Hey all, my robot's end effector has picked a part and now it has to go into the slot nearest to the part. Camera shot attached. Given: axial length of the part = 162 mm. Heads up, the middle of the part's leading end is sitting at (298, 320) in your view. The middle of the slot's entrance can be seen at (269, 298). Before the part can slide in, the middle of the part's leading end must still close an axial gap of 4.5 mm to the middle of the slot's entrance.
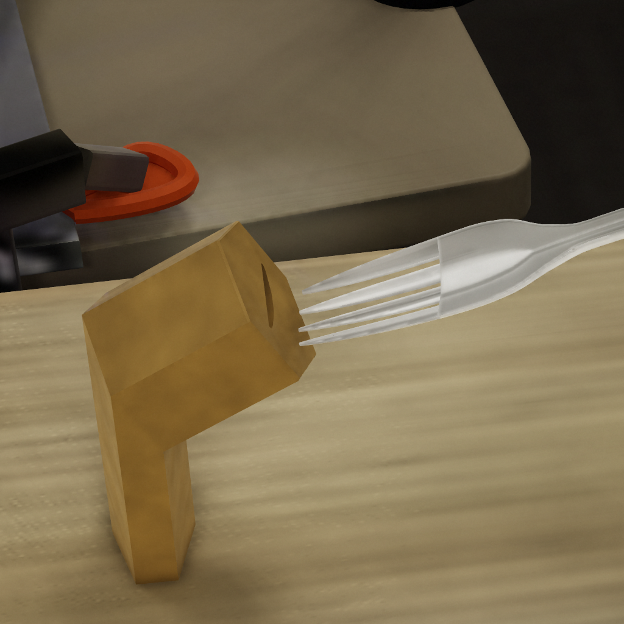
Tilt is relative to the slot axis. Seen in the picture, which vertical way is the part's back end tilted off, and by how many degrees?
Down, 11°
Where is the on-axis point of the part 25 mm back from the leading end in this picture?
(397, 291)
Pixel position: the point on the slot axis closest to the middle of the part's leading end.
(285, 289)
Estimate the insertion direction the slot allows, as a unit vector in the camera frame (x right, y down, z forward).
[-0.85, 0.45, 0.28]
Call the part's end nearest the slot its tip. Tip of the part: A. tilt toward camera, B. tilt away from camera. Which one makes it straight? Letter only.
A
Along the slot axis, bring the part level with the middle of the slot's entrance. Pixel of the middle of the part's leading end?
(282, 329)
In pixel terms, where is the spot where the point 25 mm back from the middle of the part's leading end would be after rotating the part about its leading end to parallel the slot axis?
(390, 271)
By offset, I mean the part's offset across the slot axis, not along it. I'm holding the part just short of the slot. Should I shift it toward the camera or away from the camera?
I should shift it away from the camera.
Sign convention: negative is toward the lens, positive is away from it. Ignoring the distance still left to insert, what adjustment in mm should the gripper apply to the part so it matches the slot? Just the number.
2.1
